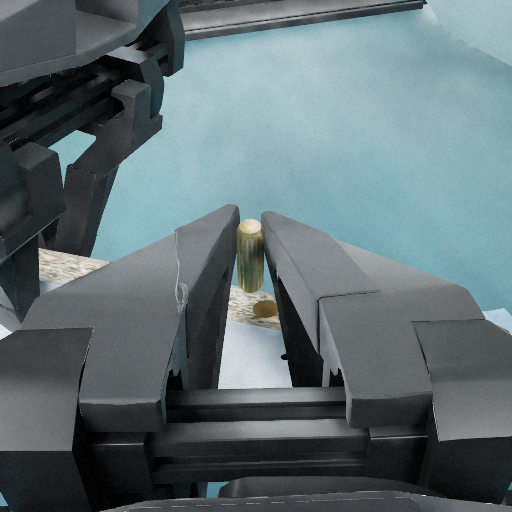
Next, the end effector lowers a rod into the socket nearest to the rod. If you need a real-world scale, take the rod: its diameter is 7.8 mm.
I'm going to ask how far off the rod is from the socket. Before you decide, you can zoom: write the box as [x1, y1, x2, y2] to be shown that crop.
[140, 180, 330, 370]
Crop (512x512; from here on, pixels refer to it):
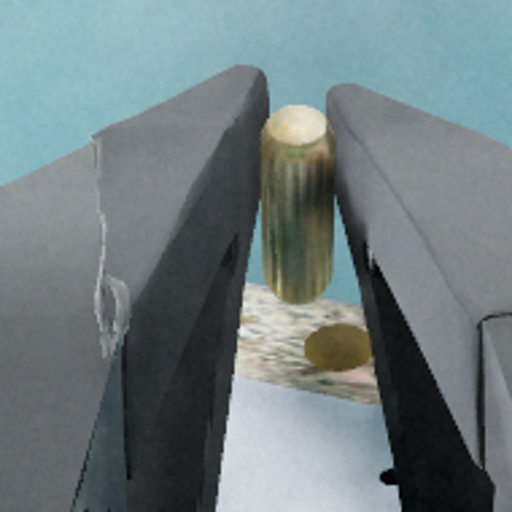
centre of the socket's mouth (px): (339,347)
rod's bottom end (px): (298,286)
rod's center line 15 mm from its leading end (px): (297,191)
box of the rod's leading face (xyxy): [266, 262, 330, 310]
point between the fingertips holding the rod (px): (297,114)
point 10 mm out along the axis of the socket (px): (334,278)
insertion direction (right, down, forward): [0.06, 0.81, 0.59]
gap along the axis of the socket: 7.1 mm
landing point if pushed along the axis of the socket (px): (302,334)
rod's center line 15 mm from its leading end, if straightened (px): (288,176)
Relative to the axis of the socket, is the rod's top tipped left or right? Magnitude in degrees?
3° right
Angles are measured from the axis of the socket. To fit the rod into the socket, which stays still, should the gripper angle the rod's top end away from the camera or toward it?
Angle the top end 10 degrees away from the camera.
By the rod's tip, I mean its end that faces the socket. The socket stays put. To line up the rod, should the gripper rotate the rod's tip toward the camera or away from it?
Rotate the tip 10° toward the camera.
